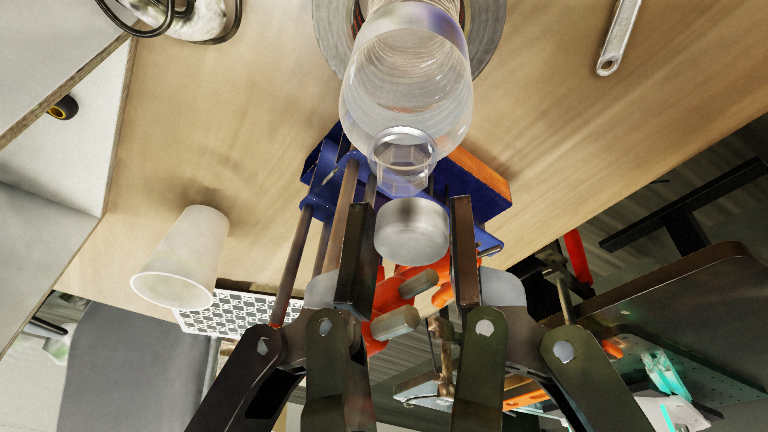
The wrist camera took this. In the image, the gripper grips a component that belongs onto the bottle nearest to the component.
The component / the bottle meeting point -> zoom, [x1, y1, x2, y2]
[350, 110, 510, 270]
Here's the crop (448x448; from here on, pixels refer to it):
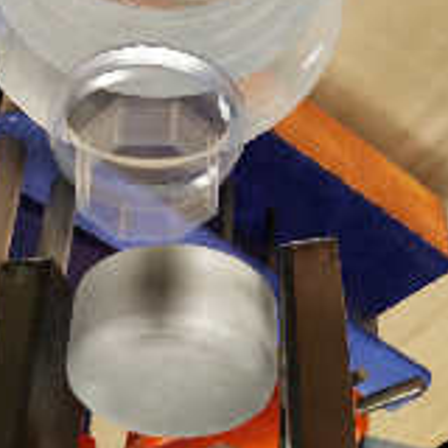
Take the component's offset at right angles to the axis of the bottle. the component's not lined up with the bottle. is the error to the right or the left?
to the right
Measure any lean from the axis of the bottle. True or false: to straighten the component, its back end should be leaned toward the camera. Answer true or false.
true
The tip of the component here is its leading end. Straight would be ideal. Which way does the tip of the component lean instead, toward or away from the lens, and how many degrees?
Toward the lens, 4°
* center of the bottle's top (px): [147, 192]
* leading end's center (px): [174, 311]
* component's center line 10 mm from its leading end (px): [170, 376]
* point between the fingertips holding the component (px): [172, 280]
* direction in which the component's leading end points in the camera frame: [0.10, -0.79, 0.60]
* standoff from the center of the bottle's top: 22 mm
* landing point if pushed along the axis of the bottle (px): [177, 192]
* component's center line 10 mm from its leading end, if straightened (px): [173, 373]
